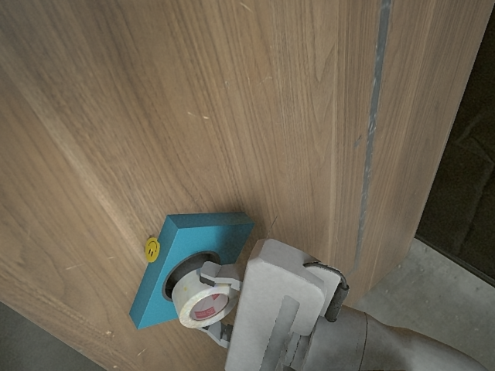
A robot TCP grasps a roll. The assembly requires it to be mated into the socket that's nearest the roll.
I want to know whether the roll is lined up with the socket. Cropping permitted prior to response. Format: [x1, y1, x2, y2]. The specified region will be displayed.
[140, 230, 250, 340]
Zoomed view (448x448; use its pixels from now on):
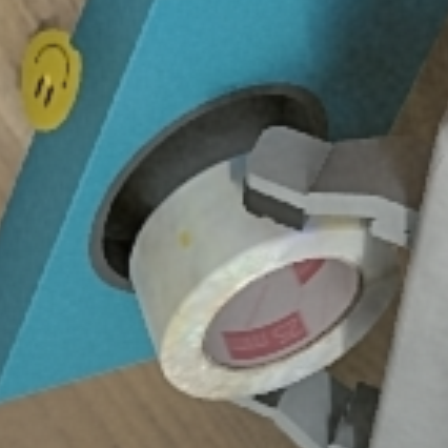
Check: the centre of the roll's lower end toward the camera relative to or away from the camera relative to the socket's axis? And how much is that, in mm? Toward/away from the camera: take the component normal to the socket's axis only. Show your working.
Leading end at [246, 230], socket at [212, 191]
Gap along the axis ≈ 16.3 mm
Pushed straight in, it lands at [216, 189]
Its miss has a component of 0.8 px away from the camera
Scale that way ≈ 1.93 px/mm
Offset = 0.8 / 1.93 = 0.4 mm
Answer: 0.4 mm away
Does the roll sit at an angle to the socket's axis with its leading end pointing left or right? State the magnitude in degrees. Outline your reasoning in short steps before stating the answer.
Leading end at [246, 230]
20 mm back along its center line: [272, 290]
If it were straight, that would be at [286, 284]
The difference has a component of 14.5 px left
At about 3.95 px/mm, that's 14.5 / 3.95 = 3.7 mm
Its tail end leans asin(3.7 / 20) = 11° that way, so its leading end points right
Answer: 11 degrees right
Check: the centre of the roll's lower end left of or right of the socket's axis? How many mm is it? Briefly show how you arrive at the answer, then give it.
Leading end at [246, 230], socket at [212, 191]
Gap along the axis ≈ 16.3 mm
Pushed straight in, it lands at [216, 189]
Its miss has a component of 4.0 px right
Scale that way ≈ 3.72 px/mm
Offset = 4.0 / 3.72 = 1.1 mm
Answer: 1.1 mm right
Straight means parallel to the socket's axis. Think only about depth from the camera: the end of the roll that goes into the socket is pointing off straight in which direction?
Away from the camera
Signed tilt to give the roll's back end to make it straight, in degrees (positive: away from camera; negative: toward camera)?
+4°
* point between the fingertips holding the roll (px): [237, 263]
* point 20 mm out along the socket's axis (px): [250, 242]
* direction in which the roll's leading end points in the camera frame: [-0.43, -0.58, 0.69]
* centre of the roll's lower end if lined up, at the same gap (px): [243, 232]
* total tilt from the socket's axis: 11 degrees
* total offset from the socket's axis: 1.1 mm
